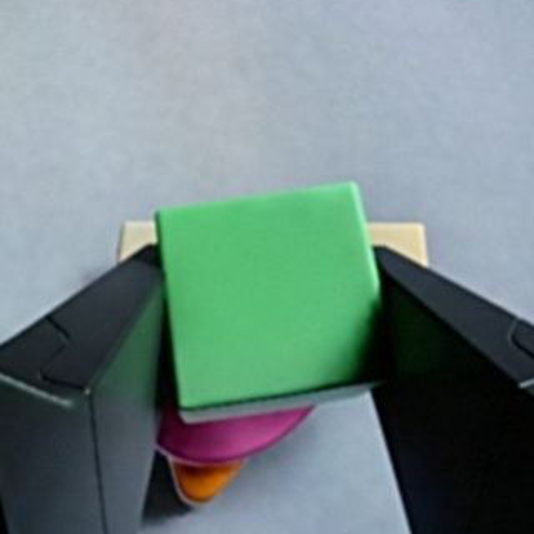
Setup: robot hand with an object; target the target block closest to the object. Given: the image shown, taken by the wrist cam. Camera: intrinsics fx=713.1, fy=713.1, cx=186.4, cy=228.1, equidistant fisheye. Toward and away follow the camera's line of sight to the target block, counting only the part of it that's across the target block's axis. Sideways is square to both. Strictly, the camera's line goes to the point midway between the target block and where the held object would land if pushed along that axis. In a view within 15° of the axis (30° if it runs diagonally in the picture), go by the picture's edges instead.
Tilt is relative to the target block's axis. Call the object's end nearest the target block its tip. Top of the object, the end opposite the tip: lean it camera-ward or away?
Away

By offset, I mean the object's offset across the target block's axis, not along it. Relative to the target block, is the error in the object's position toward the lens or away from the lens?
Toward the lens

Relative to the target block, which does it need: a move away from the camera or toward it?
away

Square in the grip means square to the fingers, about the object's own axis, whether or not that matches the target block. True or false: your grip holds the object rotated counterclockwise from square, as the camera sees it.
True

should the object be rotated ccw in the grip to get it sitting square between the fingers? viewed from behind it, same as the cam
no

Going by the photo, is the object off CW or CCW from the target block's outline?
It's off 7° CCW.
